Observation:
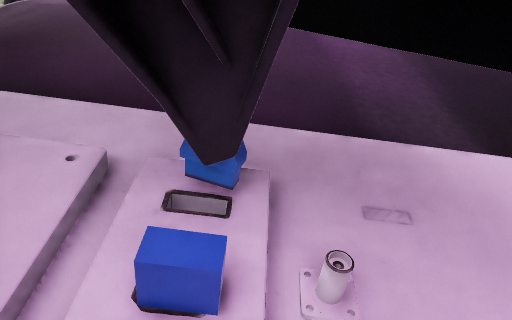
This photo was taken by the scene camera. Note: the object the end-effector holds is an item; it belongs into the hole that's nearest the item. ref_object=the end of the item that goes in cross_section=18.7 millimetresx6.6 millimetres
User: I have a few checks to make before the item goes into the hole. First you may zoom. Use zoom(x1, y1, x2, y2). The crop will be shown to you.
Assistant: zoom(150, 150, 280, 280)
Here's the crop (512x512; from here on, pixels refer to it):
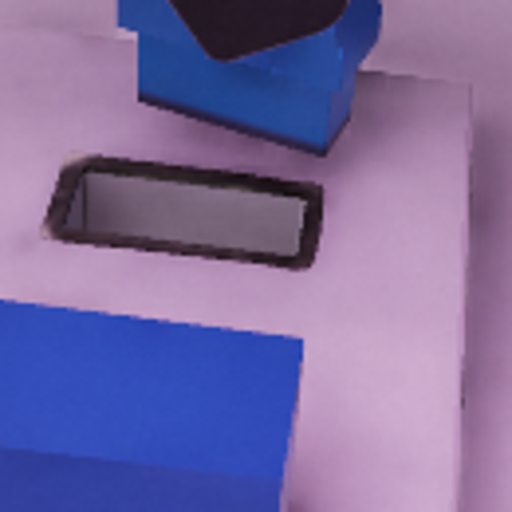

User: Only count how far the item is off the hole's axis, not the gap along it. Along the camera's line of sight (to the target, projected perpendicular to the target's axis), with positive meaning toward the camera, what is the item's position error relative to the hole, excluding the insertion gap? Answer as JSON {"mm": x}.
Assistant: {"mm": -9.7}

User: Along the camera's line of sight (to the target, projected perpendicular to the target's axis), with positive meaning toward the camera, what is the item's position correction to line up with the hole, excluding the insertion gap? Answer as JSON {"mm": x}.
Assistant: {"mm": 9.7}
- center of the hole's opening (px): (187, 209)
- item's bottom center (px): (244, 111)

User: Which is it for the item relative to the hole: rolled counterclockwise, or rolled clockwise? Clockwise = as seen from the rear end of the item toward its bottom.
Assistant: clockwise

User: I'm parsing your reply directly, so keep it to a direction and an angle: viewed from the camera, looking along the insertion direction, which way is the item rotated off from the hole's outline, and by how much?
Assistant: clockwise 16°

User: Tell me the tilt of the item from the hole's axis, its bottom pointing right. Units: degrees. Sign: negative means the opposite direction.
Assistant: 0
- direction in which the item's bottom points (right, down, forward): [-0.11, 0.83, 0.55]
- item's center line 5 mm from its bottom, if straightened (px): (247, 67)

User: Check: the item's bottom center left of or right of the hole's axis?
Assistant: right

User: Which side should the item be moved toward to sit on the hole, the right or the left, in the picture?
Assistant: left
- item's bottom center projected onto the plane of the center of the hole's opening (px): (241, 143)
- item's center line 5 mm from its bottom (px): (247, 66)
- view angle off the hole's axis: 48 degrees
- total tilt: 1 degree
